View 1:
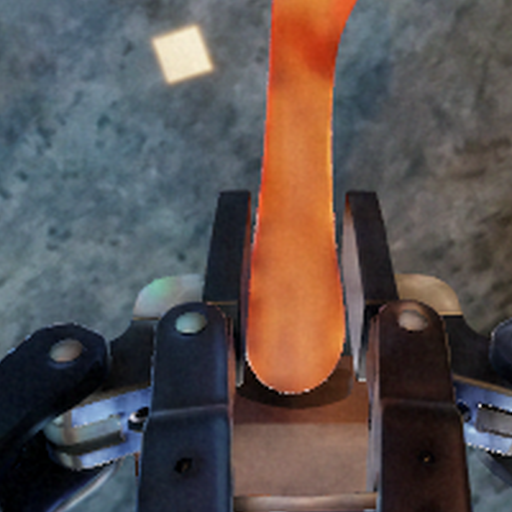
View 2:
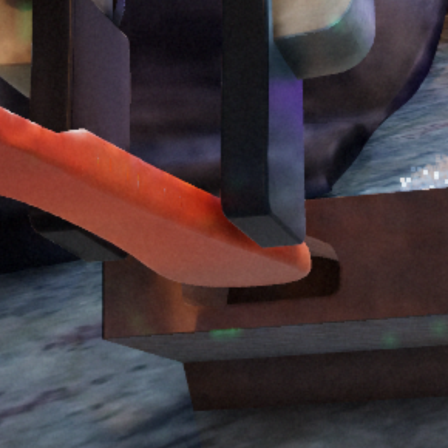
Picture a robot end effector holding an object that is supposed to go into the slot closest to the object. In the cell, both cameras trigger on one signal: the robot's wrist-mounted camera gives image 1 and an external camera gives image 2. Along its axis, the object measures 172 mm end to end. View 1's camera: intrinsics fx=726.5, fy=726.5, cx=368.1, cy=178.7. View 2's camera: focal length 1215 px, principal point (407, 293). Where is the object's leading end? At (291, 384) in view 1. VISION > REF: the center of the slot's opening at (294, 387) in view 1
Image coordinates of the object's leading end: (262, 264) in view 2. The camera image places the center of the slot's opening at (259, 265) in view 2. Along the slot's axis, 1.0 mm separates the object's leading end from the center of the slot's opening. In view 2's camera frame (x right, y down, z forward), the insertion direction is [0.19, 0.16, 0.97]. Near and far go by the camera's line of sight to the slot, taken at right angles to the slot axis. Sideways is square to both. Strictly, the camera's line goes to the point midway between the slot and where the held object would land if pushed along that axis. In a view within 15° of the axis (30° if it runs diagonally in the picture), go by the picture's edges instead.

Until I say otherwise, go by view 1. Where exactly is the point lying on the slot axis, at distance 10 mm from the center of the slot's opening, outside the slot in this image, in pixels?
(296, 358)

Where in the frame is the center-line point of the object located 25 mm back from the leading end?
(295, 304)

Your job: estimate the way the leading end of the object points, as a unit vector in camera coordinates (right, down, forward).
[-0.09, 0.88, 0.46]

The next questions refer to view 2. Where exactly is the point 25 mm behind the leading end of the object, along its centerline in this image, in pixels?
(216, 243)

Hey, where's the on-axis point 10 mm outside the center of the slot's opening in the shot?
(241, 254)

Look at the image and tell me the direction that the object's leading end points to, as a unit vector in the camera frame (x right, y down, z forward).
[0.18, 0.11, 0.98]

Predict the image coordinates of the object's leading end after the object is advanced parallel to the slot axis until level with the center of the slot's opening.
(263, 265)

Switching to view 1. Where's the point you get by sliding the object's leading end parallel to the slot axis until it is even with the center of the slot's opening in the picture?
(290, 387)

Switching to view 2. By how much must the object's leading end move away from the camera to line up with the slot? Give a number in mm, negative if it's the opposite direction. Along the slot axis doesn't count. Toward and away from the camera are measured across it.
0.7

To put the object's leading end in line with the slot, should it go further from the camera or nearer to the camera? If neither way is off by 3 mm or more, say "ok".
ok

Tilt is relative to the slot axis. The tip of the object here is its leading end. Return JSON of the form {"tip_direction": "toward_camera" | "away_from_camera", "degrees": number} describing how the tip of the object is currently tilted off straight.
{"tip_direction": "away_from_camera", "degrees": 2}

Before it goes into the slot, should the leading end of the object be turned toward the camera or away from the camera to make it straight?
toward
